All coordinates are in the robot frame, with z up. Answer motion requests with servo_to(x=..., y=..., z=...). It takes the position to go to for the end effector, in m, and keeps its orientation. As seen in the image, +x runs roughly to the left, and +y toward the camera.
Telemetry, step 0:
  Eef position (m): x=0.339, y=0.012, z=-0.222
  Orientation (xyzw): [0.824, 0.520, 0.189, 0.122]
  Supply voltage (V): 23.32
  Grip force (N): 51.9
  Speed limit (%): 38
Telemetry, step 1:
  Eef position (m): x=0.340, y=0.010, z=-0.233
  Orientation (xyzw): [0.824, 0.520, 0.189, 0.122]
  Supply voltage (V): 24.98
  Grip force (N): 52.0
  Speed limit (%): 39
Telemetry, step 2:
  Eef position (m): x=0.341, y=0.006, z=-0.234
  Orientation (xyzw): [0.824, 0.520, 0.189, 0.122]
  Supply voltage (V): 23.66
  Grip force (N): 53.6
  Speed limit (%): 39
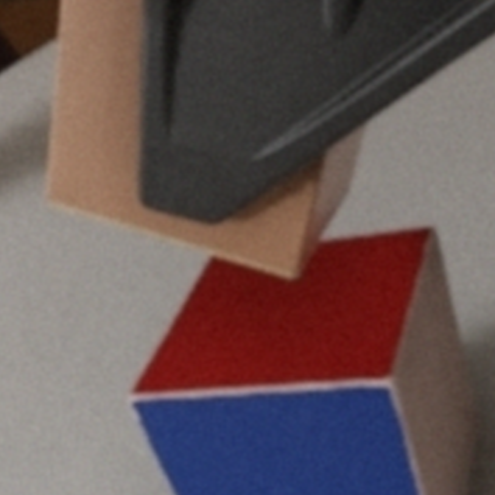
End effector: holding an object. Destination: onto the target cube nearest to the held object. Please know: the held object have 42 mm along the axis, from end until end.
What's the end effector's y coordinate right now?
0.006 m

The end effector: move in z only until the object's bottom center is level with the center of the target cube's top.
servo_to(x=0.341, y=0.006, z=-0.247)

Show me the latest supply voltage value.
23.66 V

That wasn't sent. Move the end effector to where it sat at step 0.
servo_to(x=0.339, y=0.012, z=-0.222)

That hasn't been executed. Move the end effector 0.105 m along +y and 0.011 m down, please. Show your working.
Now at x=0.341, y=0.006, z=-0.234
Move by x=0.000, y=0.105, z=-0.011
x: 0.341 + 0.000 = 0.341
y: 0.006 + 0.105 = 0.111
z: -0.234 - 0.011 = -0.245
Answer: servo_to(x=0.341, y=0.111, z=-0.245)
